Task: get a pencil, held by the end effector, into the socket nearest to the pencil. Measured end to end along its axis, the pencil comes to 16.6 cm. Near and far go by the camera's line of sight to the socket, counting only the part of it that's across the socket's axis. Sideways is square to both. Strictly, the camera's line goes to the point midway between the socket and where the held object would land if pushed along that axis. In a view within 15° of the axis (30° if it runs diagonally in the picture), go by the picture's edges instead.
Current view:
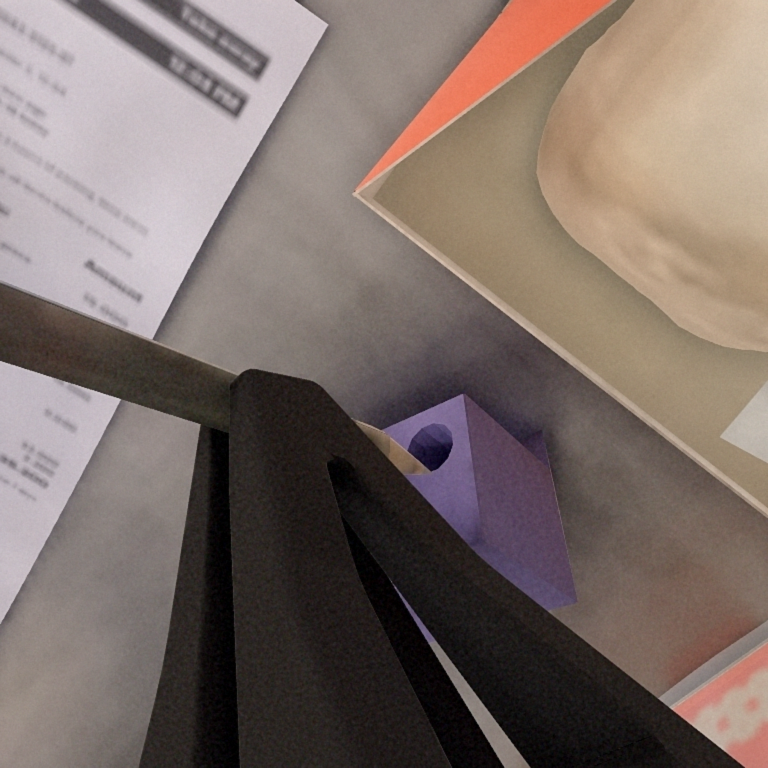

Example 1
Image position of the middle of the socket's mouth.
(429, 448)
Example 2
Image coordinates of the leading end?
(433, 474)
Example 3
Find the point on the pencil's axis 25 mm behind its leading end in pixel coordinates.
(332, 438)
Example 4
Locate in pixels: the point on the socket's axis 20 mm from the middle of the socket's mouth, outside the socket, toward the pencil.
(365, 400)
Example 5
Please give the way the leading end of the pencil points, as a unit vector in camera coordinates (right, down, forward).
[0.65, 0.30, 0.69]
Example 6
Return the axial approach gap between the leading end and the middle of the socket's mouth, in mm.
6 mm
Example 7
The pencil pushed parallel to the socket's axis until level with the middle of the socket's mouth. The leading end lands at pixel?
(452, 487)
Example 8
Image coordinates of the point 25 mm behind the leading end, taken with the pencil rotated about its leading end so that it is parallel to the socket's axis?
(343, 409)
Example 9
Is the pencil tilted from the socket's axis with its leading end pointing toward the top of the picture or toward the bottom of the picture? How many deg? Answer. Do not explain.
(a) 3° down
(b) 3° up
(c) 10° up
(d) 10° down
c
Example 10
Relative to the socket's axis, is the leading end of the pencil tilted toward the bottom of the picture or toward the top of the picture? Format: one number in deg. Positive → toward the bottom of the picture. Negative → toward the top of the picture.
-10
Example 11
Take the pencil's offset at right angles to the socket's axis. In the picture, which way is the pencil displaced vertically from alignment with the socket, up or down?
Down
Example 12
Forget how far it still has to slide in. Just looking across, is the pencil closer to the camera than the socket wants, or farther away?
closer
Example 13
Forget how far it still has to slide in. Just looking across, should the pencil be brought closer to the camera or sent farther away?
farther away
